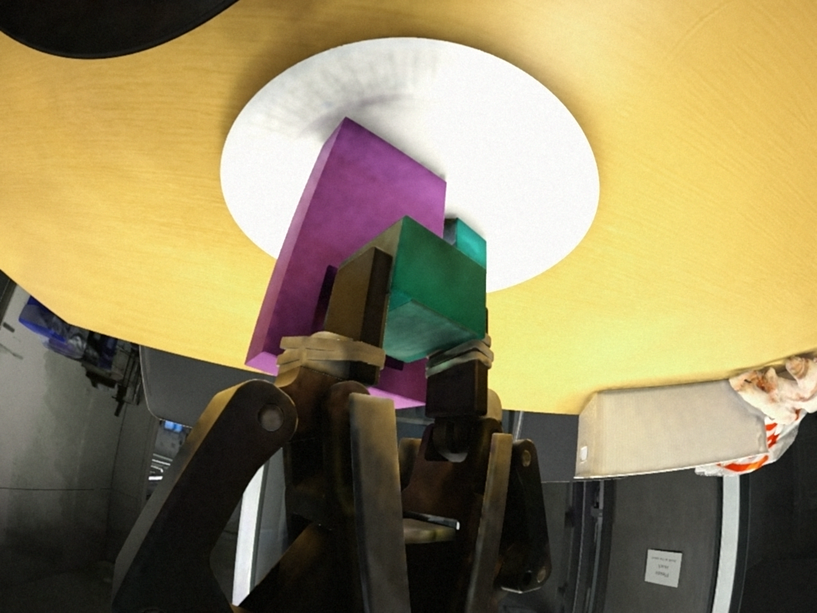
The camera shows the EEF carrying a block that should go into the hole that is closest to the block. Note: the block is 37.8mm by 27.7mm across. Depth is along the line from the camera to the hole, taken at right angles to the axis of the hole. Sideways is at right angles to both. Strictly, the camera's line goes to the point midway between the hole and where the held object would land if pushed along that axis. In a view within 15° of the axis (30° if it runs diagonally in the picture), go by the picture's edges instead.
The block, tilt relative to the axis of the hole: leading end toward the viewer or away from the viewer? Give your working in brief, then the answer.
If it were straight, the block would be seen about 37° from end-on
It's seen about 40° from end-on
Its tail end leans 40 - 37 = 3° away from the viewer, so its leading end points toward the viewer
Answer: toward

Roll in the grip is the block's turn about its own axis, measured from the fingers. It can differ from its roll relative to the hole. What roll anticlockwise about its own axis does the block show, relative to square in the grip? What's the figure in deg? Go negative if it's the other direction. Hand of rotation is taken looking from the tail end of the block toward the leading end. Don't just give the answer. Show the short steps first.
Across its leading end, its midline runs from [366, 349] to [379, 284]
Square in the fingers, that would run from [368, 350] to [377, 283]
So it's rolled about 3° clockwise
Answer: -3
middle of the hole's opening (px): [365, 319]
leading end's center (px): [373, 315]
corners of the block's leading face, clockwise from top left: [338, 262], [415, 303], [407, 365], [321, 330]
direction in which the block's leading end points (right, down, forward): [-0.64, 0.30, 0.71]
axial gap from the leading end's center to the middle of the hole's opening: 6.2 mm
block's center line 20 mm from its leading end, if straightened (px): [405, 298]
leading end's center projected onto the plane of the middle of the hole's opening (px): [364, 319]
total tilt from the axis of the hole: 3°
